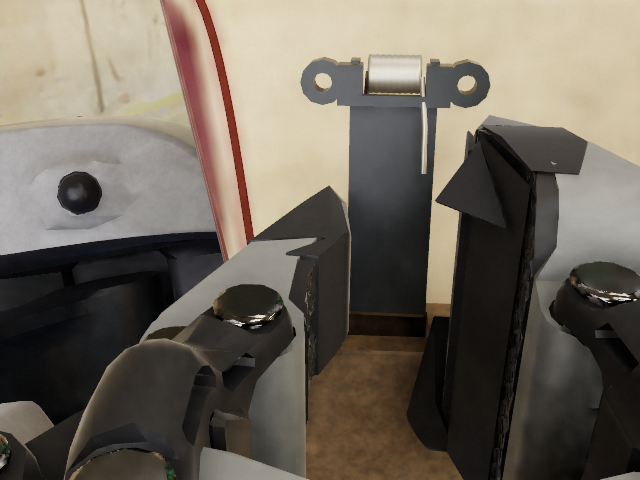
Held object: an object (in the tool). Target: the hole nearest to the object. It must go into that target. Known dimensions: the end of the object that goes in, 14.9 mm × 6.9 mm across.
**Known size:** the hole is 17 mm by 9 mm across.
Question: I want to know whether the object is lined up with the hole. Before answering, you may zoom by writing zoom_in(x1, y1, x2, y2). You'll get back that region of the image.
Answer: zoom_in(200, 0, 590, 390)
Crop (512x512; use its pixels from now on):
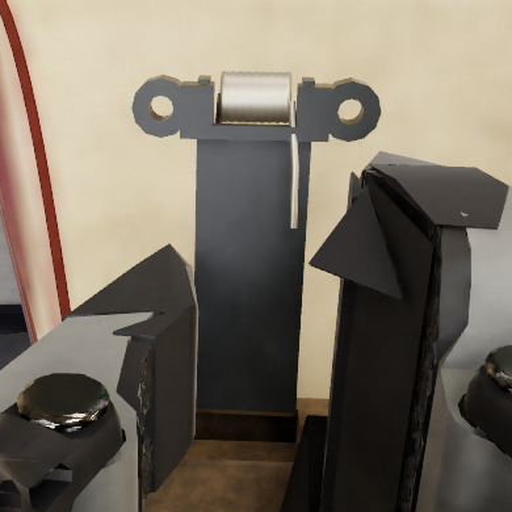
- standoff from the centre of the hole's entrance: 2.7 mm
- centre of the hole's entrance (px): (241, 424)
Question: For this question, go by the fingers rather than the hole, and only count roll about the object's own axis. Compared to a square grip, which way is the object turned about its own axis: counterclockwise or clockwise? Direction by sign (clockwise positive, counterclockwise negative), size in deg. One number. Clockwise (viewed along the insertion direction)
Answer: 1
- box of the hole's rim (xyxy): [182, 406, 300, 442]
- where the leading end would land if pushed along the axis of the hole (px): (243, 424)
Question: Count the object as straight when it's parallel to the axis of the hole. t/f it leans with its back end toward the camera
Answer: false
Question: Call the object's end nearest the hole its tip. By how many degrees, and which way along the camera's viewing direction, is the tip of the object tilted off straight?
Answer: 5° toward the camera
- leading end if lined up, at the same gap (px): (242, 408)
